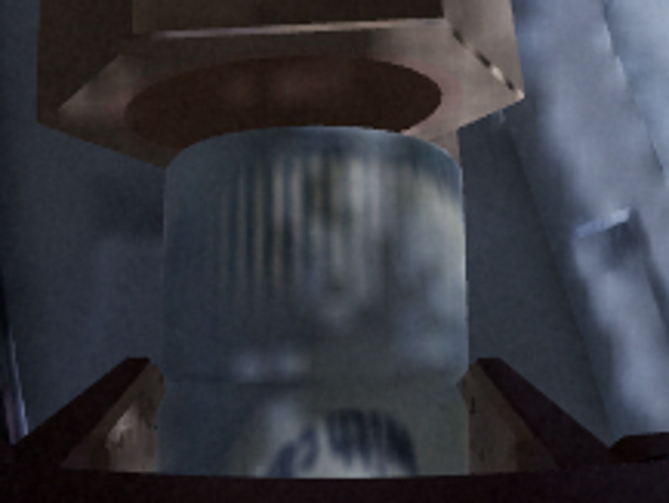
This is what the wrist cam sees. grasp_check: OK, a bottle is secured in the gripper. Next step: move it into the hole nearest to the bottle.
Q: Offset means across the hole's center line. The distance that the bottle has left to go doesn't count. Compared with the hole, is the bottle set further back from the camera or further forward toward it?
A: Further back
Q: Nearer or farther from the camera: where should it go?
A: nearer
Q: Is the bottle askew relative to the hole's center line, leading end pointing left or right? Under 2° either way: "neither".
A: right
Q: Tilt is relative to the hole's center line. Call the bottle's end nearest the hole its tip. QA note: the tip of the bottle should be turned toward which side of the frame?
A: Left
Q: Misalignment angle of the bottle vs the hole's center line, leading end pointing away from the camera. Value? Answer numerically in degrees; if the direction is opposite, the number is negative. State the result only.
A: 0
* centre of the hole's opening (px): [283, 114]
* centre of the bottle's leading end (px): [313, 164]
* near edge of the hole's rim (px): [276, 57]
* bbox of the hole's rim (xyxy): [123, 56, 442, 156]
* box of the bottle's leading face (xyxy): [169, 122, 457, 196]
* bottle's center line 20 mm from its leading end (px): [313, 303]
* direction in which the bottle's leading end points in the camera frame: [0.01, -0.92, 0.39]
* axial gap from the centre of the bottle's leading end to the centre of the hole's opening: 7 mm
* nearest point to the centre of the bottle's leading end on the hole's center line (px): [286, 158]
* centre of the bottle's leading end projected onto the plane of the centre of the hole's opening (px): [310, 121]
